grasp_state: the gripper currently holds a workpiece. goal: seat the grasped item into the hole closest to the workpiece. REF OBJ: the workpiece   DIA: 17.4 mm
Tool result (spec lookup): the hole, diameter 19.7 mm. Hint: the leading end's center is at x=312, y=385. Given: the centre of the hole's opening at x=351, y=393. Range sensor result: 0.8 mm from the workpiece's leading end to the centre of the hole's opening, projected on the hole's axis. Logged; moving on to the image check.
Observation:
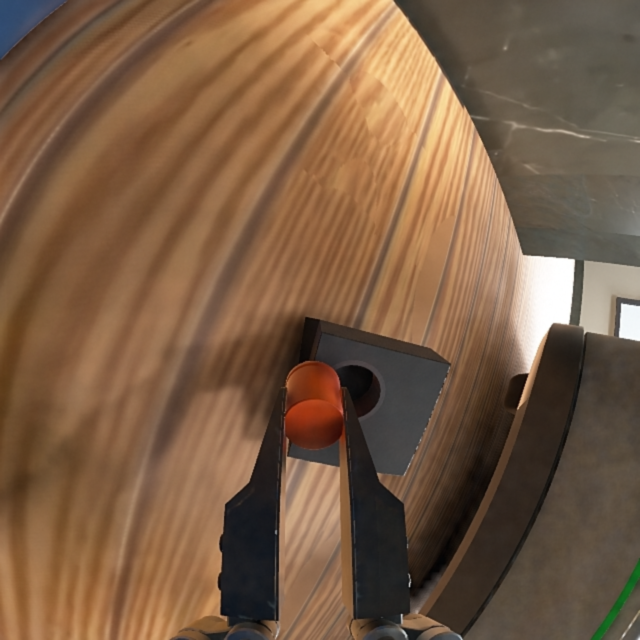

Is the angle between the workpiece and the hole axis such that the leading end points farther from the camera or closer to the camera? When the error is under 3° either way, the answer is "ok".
closer
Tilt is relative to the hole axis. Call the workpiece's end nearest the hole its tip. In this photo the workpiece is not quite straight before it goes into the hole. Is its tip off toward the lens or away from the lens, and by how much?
Toward the lens, 4°
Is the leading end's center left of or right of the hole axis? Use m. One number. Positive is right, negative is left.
-0.0121
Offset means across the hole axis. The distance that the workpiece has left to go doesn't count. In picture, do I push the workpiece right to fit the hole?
Yes
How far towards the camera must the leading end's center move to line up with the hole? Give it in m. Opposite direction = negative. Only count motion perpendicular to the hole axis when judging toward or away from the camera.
-0.0053
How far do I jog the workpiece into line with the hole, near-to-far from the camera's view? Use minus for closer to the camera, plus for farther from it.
+5.3 mm
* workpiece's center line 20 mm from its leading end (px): x=313, y=418
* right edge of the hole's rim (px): x=380, y=387
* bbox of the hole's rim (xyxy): [321, 365, 380, 418]
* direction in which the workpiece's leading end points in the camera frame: [-0.03, -0.25, 0.97]
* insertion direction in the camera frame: [-0.02, -0.18, 0.98]
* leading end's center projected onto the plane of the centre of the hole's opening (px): x=312, y=384
